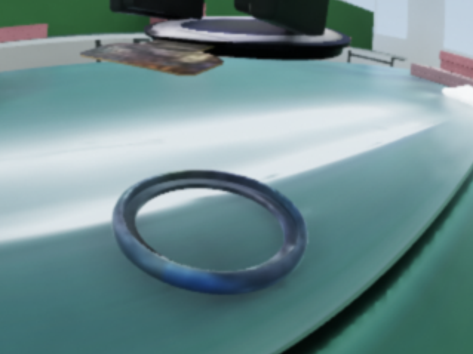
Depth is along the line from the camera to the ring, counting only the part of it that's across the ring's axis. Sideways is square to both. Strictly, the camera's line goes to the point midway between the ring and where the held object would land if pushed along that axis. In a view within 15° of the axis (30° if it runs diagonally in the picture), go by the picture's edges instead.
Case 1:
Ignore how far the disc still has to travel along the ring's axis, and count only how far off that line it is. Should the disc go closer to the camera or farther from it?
Farther
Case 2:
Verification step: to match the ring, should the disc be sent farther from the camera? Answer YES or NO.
YES
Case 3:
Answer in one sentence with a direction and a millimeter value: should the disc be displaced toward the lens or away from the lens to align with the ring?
It should be displaced 4.1 mm away from the lens.
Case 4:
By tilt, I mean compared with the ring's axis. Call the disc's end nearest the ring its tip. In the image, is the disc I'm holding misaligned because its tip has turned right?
Yes
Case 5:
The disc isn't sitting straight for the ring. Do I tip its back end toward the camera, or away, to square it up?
Away
